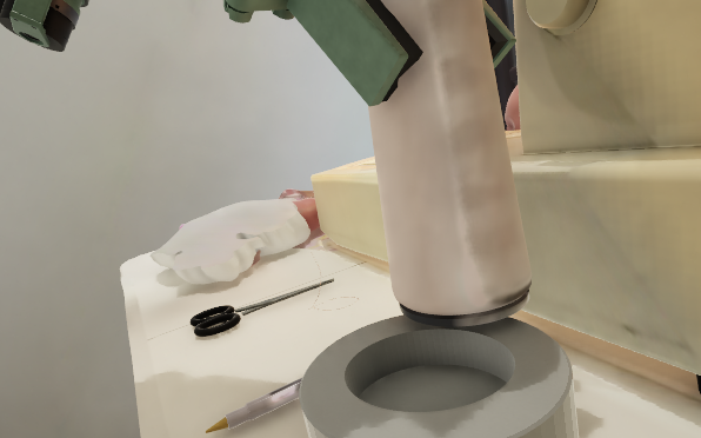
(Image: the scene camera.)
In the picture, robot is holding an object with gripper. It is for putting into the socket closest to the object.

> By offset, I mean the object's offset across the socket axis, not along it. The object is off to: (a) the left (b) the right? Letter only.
b
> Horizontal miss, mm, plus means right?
17 mm
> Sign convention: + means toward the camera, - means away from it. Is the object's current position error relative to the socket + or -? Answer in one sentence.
The error is -.
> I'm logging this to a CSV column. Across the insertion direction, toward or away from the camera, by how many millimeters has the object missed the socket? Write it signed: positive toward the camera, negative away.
-43
